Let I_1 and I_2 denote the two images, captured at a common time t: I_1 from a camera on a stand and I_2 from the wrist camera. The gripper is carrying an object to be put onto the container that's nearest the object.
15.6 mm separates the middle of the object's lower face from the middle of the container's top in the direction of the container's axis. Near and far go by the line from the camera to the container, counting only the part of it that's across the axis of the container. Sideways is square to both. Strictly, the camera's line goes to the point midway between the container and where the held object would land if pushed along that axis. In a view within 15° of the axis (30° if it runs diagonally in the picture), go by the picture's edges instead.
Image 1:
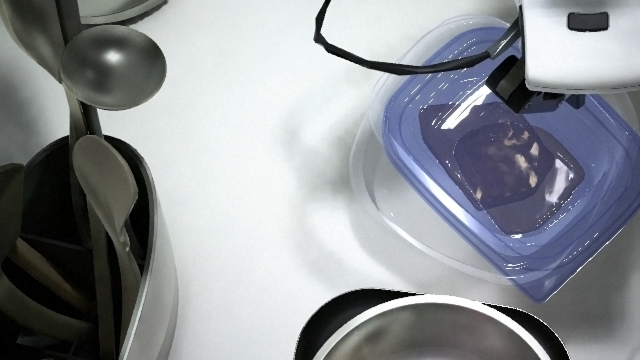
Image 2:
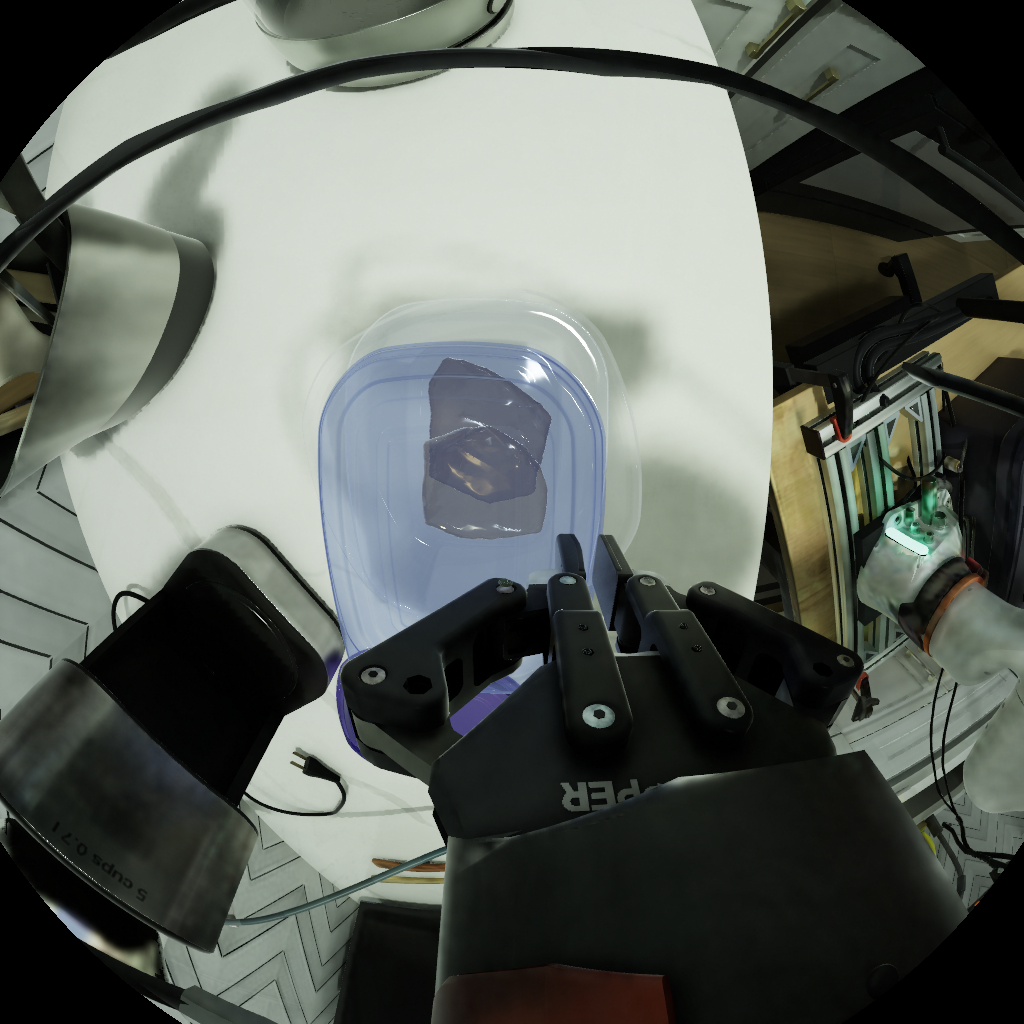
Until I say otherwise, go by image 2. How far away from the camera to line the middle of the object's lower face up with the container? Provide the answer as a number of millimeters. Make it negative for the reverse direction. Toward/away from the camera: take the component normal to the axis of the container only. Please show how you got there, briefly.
Image 2: leading end at (452, 544), container at (471, 480)
Image 1: leading end at (514, 150), container at (495, 127)
Let g be the gap along the axis, d the offset away from image 2's camera, and s the offset to the right in image 2
s ≈ 1.4 mm
In image 2 it looks 27.7 mm out along the axis: 0.31 g + 0.95 d - 0.01 s = 27.7
In image 1 it looks -13.7 mm out along the axis: 0.37 g - 0.83 d + 0.41 s = -13.7
Solving: g = 15.5 mm, d = 24.1 mm
Answer: -24.1
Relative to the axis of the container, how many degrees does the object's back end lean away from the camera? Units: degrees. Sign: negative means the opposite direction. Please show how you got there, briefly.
Leading end at (452, 544)
10 mm back along its center line: (447, 554)
If it were straight, that would be at (449, 555)
The difference has a component of 0.1 px nearer to the camera
At about 2.21 px/mm, that's 0.1 / 2.21 = 0.0 mm
Its back end leans asin(0.0 / 10) = 0° that way
Answer: 0
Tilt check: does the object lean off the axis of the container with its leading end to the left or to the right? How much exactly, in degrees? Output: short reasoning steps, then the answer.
Leading end at (452, 544)
10 mm back along its center line: (447, 554)
If it were straight, that would be at (449, 555)
The difference has a component of 1.9 px to the left
At about 2.52 px/mm, that's 1.9 / 2.52 = 0.8 mm
Its back end leans asin(0.8 / 10) = 5° that way, so its leading end points to the right
Answer: 5° right
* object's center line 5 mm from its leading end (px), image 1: (514, 147)
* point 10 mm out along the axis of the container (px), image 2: (468, 487)
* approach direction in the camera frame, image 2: [0.01, -0.36, 0.93]
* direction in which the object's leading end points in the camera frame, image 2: [0.08, -0.33, 0.94]
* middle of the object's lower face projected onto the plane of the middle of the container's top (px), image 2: (457, 529)
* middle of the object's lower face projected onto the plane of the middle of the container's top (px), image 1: (514, 159)
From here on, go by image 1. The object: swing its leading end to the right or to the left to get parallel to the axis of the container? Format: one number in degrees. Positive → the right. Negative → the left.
-4
